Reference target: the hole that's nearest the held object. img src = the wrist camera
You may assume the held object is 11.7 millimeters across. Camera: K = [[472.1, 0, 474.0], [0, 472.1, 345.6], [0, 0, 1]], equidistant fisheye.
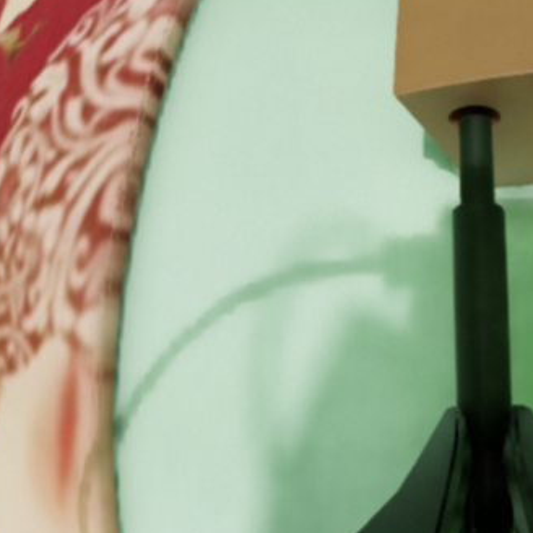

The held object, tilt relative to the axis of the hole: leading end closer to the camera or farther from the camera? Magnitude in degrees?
Farther, 2°
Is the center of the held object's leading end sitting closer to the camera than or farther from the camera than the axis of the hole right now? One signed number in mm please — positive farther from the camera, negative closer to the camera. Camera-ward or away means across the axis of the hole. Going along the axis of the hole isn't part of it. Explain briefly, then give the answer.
Leading end at (474, 120), hole at (474, 117)
Gap along the axis ≈ 3.8 mm
Pushed straight in, it lands at (474, 107)
Its miss has a component of 10.5 px closer to the camera
Scale that way ≈ 1.93 px/mm
Offset = 10.5 / 1.93 = 5.4 mm
Answer: -5.4
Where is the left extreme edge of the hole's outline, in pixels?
(448, 118)
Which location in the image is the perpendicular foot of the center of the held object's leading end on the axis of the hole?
(474, 131)
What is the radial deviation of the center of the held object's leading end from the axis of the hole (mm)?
5.5 mm
